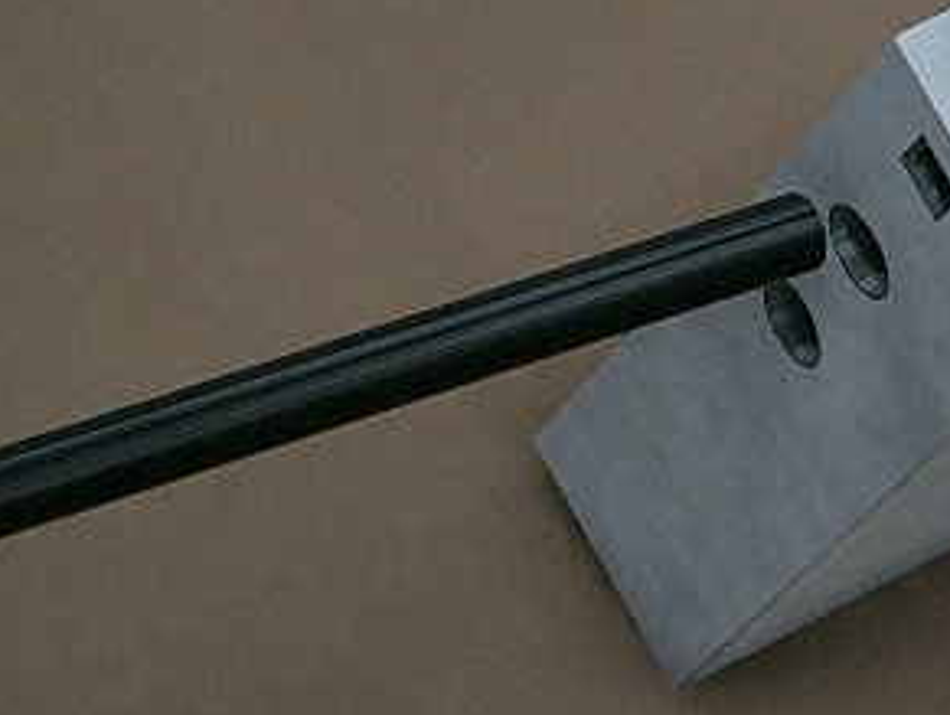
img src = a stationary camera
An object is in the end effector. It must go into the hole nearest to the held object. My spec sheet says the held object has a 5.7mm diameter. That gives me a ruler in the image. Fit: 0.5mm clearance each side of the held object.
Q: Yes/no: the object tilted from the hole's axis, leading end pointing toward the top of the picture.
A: No
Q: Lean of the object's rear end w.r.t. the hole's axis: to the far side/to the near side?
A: Near side
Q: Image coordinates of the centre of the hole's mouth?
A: (858, 251)
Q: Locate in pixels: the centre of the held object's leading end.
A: (801, 231)
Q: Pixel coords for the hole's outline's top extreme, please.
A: (837, 208)
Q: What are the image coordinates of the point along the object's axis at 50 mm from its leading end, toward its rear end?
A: (218, 421)
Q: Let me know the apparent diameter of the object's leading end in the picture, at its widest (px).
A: 81 px
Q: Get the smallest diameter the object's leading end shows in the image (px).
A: 46 px
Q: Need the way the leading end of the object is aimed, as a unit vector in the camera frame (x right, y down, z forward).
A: [0.80, -0.24, 0.55]
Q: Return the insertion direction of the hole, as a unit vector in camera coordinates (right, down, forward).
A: [0.83, -0.40, 0.39]
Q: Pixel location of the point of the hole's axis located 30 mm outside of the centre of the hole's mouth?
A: (505, 428)
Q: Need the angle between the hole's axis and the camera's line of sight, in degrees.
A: 66°
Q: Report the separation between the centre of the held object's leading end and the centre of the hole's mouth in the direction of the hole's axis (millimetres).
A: 3.5 mm
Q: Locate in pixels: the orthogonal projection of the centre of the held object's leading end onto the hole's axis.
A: (819, 271)
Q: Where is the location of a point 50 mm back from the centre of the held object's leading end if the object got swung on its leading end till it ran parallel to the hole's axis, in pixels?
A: (199, 531)
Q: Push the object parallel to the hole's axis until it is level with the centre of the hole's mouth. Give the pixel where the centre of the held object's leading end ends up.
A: (841, 211)
